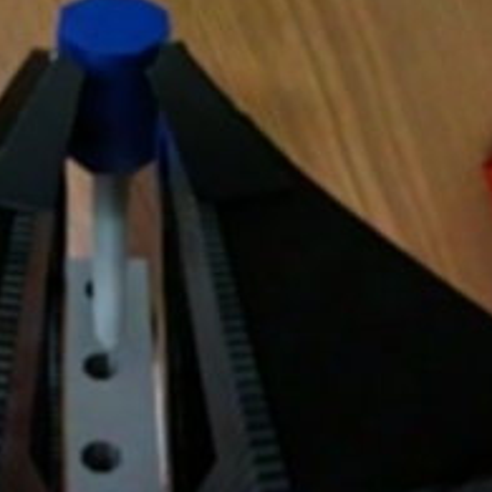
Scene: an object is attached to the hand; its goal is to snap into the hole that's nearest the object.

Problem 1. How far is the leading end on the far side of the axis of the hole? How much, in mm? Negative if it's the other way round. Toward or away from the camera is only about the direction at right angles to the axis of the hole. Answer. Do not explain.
-3.5
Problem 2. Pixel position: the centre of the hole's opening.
(100, 366)
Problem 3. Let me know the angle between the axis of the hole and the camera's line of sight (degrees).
33°
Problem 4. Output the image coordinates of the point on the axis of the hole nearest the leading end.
(100, 333)
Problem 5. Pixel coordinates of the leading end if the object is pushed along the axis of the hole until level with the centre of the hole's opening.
(110, 377)
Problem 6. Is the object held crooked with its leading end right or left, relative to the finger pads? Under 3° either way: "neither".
neither
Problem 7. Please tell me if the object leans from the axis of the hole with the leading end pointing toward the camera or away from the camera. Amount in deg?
Away, 6°
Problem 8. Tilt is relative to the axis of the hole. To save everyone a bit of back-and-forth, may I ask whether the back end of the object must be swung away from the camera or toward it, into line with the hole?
Away
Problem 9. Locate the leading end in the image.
(110, 344)
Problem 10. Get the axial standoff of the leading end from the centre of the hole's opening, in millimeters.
15.5 mm
